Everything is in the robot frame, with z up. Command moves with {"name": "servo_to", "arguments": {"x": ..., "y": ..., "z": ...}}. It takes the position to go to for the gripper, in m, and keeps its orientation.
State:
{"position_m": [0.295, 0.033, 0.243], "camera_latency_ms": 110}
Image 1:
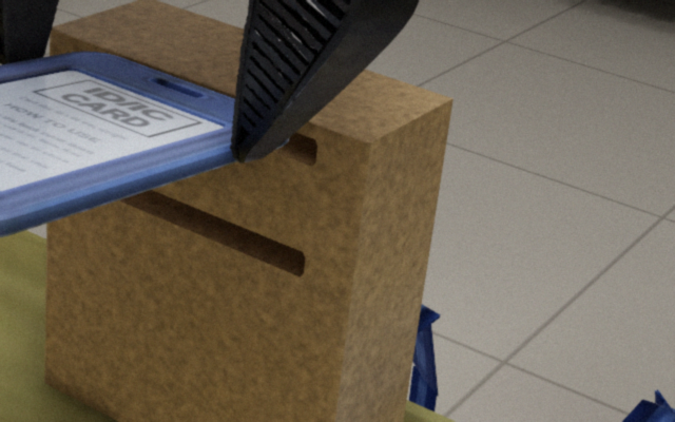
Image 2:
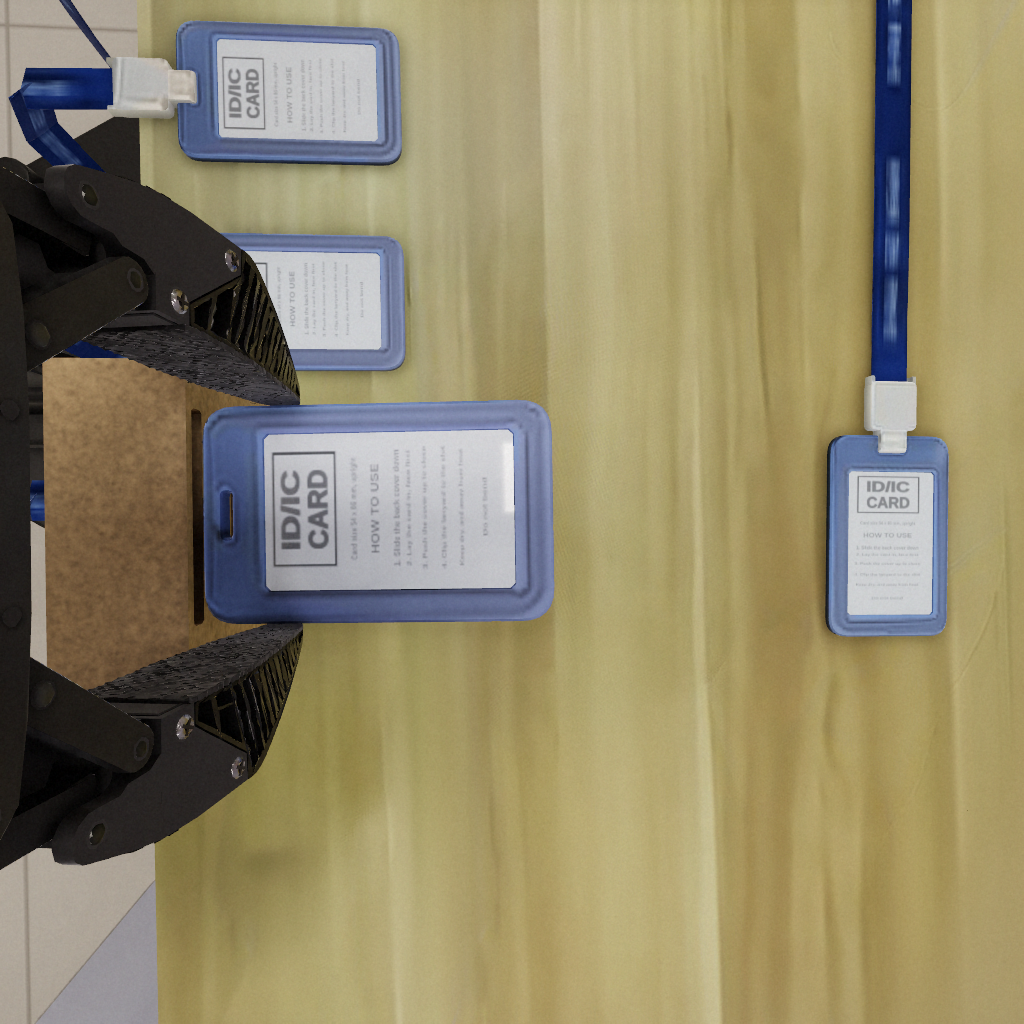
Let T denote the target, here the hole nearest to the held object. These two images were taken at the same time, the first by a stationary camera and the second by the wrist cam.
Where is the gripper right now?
[0.295, 0.033, 0.243]
